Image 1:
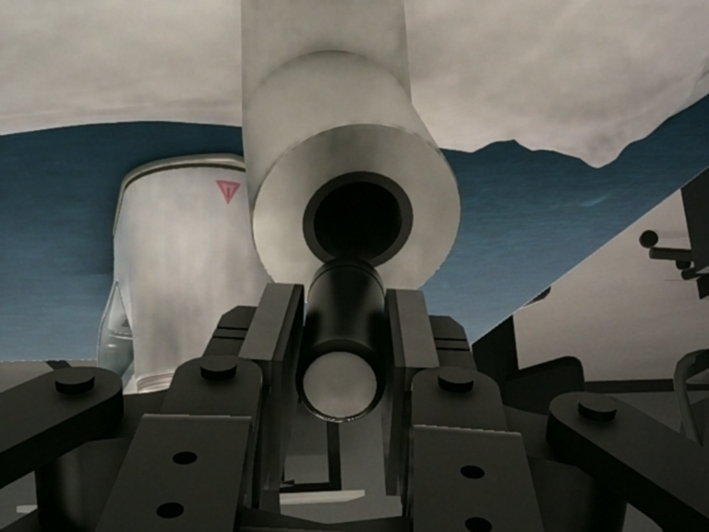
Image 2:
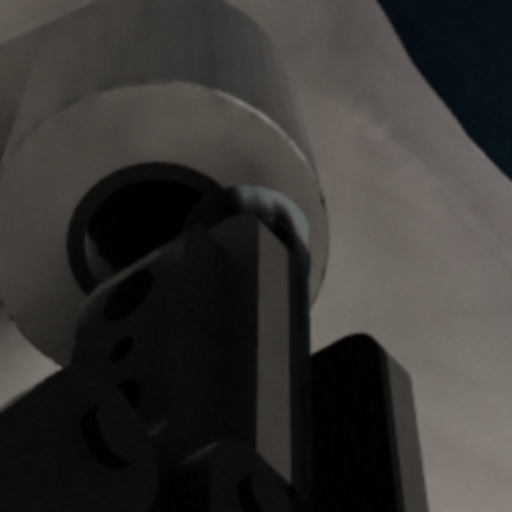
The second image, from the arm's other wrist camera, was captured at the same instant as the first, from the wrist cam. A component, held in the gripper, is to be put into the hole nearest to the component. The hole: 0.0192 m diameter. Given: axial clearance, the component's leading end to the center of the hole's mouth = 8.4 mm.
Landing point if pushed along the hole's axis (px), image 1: [341, 271]
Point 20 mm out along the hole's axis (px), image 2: [155, 314]
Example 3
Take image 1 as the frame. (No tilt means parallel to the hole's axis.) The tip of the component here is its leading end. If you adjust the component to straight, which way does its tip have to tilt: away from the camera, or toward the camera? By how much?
Toward the camera, 15 degrees
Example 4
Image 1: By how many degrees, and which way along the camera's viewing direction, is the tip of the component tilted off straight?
15° away from the camera
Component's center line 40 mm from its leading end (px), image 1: [340, 373]
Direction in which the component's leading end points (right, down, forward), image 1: [0.02, -0.31, 0.95]
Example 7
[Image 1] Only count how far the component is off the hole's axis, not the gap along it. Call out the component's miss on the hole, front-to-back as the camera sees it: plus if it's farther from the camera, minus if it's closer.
+10.6 mm
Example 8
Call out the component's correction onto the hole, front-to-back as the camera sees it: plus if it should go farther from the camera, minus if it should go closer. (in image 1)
-10.6 mm
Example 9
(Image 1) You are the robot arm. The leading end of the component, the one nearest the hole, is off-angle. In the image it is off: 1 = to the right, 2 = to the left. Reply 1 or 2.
1
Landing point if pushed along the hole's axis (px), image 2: [243, 209]
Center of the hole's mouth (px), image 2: [157, 247]
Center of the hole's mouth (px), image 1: [358, 222]
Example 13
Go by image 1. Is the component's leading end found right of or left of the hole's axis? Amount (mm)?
Left, 6.5 mm
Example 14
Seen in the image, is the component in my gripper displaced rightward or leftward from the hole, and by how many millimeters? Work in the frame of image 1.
Leftward, 6.5 mm
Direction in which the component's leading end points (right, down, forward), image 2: [0.02, -0.65, 0.76]
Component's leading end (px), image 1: [346, 292]
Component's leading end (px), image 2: [246, 234]
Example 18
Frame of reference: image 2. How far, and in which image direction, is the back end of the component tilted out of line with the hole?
3° to the left
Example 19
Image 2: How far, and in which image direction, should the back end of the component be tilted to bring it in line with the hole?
3° to the right
